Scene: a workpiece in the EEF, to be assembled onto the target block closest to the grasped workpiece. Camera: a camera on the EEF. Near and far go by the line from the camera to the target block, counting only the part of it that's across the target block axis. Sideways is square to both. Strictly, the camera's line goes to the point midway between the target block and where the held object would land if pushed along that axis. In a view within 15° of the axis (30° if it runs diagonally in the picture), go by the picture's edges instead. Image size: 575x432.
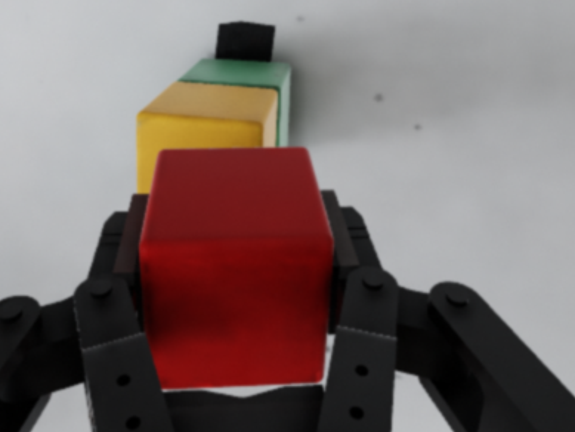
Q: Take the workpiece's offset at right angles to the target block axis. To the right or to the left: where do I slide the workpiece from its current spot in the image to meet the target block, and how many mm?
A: To the left, 16.0 mm
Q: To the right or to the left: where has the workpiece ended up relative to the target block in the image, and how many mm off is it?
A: To the right, 16.0 mm
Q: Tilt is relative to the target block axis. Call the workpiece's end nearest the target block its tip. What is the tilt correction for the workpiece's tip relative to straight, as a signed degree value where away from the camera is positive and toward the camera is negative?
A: +2°
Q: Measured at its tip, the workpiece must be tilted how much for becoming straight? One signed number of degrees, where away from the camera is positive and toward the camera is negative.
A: +2°
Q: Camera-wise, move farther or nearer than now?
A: Farther
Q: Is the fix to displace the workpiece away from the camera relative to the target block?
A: Yes
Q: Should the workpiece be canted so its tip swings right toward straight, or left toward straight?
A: Right
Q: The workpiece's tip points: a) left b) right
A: a
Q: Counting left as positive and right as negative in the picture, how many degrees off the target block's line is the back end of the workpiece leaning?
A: -14°
